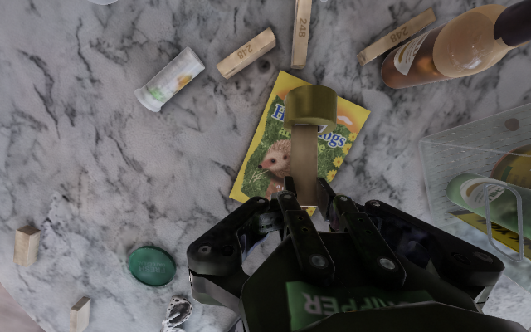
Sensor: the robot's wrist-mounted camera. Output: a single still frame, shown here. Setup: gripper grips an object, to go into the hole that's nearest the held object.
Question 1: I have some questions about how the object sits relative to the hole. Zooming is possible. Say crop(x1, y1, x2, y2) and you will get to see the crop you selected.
crop(260, 90, 380, 210)
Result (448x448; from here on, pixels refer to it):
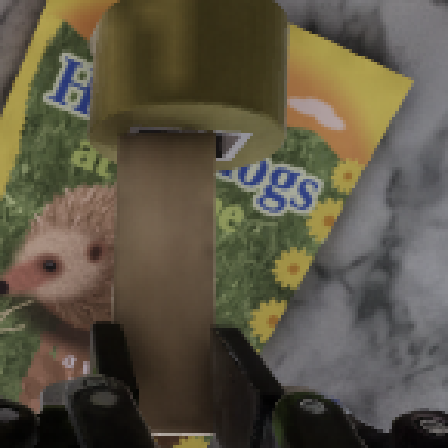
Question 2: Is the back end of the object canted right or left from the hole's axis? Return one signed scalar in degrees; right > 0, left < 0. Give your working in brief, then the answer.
Leading end at (164, 144)
50 mm back along its center line: (166, 328)
If it were straight, that would be at (153, 329)
The difference has a component of 13.1 px right
At about 4.01 px/mm, that's 13.1 / 4.01 = 3.3 mm
Its back end leans asin(3.3 / 50) = 4° that way, so its leading end points left
Answer: 4
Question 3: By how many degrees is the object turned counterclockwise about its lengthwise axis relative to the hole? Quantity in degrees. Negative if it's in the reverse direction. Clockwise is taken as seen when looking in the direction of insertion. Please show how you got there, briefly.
Across its leading end, its midline runs from (117, 145) to (211, 143)
Matched to the hole, that would run from (118, 142) to (210, 145)
So it's rolled about 6° counterclockwise
Answer: 6
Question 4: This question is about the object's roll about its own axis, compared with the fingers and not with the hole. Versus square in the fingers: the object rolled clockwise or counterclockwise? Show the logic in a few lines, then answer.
Across its leading end, its midline runs from (117, 145) to (211, 143)
Square in the fingers, that would run from (118, 142) to (210, 145)
So it's rolled about 7° counterclockwise
Answer: counterclockwise
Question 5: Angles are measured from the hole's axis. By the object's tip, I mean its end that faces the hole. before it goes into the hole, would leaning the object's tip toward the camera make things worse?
no
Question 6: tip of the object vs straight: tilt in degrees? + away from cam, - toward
+4°
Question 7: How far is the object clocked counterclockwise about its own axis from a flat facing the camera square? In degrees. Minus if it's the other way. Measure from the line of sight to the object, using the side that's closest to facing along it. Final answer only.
-4
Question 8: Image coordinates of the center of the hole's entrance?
(183, 143)
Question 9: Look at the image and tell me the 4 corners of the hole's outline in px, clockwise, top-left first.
(139, 127), (241, 135), (223, 157), (130, 150)
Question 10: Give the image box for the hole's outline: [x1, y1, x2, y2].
[130, 127, 241, 157]
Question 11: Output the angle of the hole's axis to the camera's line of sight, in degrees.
69
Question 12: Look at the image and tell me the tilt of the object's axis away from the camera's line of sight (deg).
65
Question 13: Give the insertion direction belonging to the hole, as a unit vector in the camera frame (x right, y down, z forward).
[0.09, -0.98, 0.15]
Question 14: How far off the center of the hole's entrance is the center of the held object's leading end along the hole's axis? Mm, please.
1.3 mm
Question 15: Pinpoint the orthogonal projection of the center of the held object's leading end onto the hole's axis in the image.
(183, 147)
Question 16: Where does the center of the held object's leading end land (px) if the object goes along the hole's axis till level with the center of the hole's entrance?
(164, 139)
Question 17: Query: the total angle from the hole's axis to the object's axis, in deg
5
